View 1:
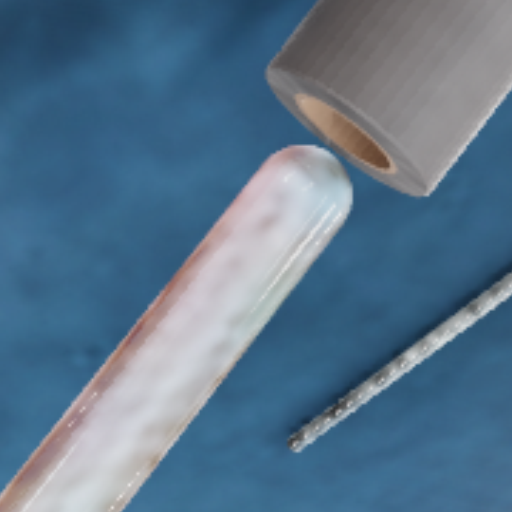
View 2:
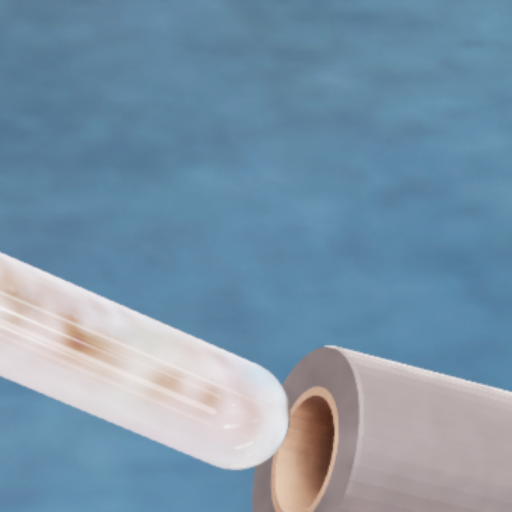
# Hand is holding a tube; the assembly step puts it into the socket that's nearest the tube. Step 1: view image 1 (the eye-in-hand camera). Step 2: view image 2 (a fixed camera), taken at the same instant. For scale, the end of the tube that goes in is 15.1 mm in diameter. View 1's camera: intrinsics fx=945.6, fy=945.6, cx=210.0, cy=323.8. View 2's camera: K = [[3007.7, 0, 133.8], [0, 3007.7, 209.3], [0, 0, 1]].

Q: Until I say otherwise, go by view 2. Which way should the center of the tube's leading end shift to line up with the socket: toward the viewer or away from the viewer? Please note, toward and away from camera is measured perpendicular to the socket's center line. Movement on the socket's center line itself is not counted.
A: Away

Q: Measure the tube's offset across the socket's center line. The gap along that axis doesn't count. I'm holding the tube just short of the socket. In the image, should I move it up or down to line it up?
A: down

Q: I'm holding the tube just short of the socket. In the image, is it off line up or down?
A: up
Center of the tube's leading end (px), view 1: (331, 157)
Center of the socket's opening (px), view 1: (345, 134)
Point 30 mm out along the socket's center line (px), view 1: (227, 288)
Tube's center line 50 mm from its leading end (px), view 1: (128, 417)
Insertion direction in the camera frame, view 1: [0.61, -0.79, -0.03]
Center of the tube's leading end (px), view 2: (281, 434)
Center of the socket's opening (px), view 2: (304, 455)
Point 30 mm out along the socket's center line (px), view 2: (110, 408)
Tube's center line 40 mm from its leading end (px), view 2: (32, 327)
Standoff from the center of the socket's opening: 4.5 mm
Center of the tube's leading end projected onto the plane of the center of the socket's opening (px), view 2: (309, 441)
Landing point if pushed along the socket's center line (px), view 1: (349, 134)
